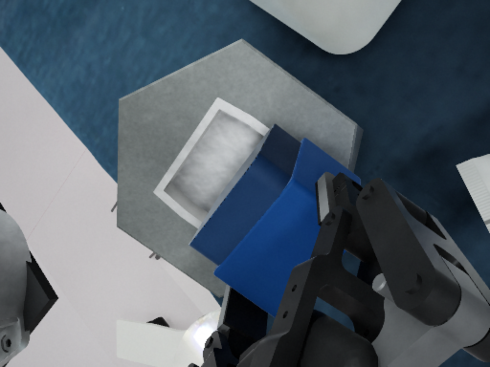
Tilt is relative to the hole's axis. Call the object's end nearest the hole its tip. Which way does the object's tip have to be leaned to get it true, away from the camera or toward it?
Away
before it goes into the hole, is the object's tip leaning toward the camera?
yes
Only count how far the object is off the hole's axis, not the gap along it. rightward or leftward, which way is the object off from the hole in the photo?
rightward
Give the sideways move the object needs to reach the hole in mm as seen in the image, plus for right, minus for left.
-33.2 mm
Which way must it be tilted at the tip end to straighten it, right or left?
left
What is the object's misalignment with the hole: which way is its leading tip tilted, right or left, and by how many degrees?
Right, 3 degrees
